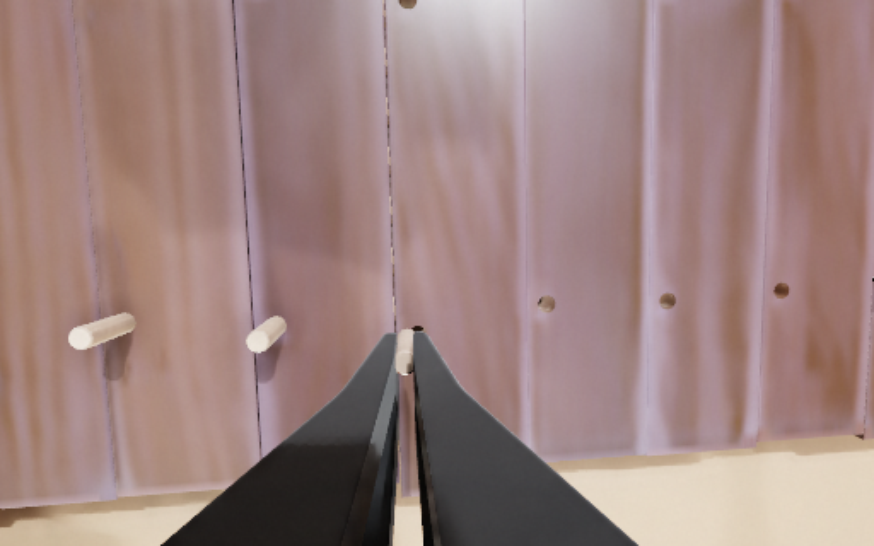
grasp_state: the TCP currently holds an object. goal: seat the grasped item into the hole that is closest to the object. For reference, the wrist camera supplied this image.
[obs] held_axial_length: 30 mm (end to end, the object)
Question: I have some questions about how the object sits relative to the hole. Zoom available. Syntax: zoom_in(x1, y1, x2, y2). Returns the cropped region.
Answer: zoom_in(330, 250, 510, 430)
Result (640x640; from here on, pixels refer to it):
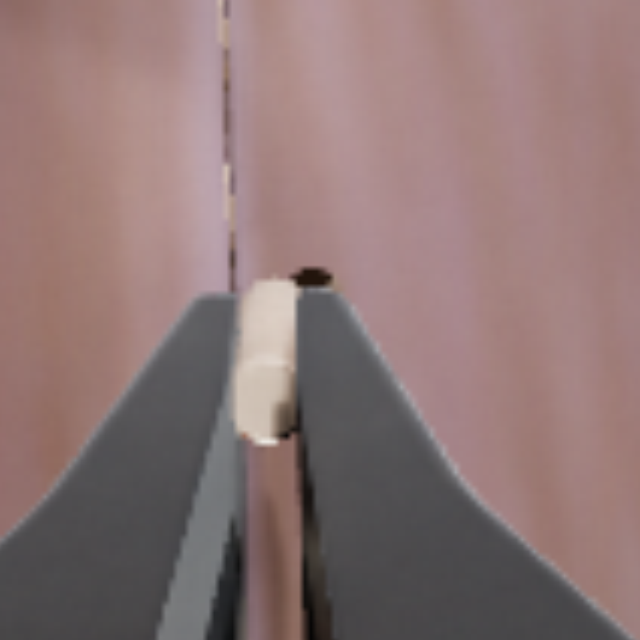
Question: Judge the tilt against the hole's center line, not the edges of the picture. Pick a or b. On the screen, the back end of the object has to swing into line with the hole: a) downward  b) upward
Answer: a
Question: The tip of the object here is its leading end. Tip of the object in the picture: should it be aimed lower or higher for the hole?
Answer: higher
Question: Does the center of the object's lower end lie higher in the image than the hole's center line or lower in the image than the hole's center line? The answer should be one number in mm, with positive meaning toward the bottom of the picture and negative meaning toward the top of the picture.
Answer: -0.5
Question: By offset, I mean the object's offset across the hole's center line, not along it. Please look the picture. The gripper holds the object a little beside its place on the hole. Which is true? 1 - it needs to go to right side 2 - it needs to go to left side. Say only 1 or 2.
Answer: 1
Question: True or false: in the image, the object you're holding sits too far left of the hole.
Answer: True
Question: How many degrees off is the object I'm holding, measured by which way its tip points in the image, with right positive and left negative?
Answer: 3°
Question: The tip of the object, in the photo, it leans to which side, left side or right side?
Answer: right
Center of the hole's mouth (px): (312, 300)
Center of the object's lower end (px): (274, 311)
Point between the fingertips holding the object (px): (270, 362)
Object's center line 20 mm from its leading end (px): (269, 366)
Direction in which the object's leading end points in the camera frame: [-0.05, -0.04, 1.00]
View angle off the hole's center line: 13°
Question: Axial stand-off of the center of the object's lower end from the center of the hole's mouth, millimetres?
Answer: Can't tell exactly when looking along the axis: about 0 to 12 mm. A look from the side would settle it.
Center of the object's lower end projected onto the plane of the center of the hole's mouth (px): (271, 295)
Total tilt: 4°
